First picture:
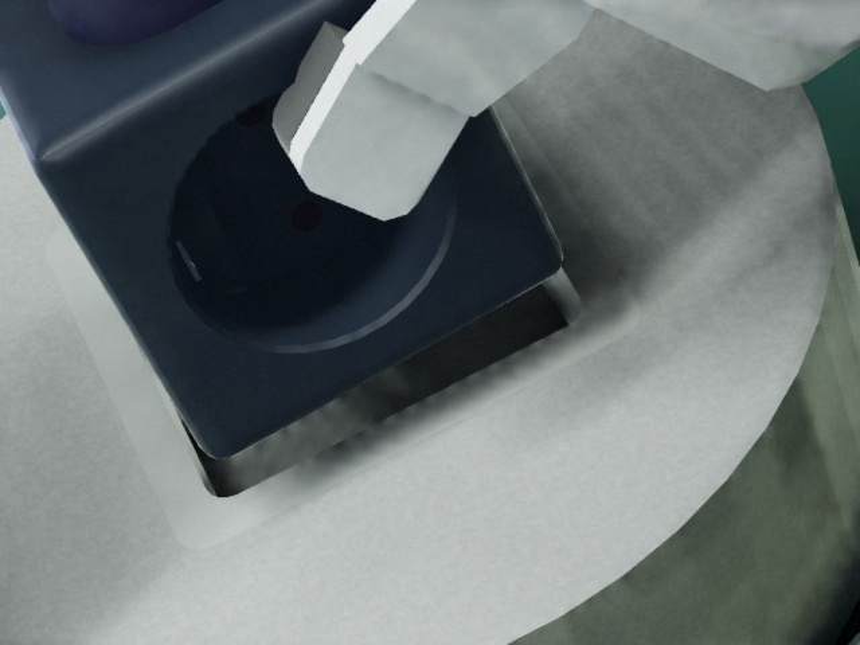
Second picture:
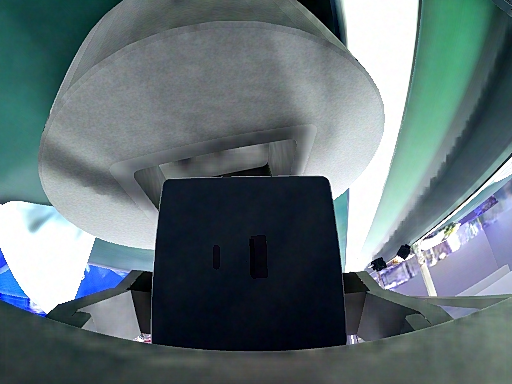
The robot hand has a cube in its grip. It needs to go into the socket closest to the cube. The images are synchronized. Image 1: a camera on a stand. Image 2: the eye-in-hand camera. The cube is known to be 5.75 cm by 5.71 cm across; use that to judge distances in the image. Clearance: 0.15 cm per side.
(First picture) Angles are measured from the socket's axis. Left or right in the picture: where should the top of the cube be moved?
Right
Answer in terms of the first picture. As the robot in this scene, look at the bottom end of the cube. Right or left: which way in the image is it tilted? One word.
right
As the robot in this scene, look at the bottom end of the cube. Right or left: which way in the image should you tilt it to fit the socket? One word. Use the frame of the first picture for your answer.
left
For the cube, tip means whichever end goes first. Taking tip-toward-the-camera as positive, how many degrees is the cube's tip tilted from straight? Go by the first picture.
12 degrees
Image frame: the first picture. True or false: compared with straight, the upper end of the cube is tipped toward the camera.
False
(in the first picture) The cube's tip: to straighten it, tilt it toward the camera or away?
Away, by 12°.
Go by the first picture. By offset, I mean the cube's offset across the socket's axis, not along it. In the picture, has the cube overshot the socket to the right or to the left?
It has overshot to the right.
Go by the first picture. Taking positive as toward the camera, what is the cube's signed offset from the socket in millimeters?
+9.3 mm
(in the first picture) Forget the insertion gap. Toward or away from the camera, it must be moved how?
Away from the camera
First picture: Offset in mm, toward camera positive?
9.3 mm
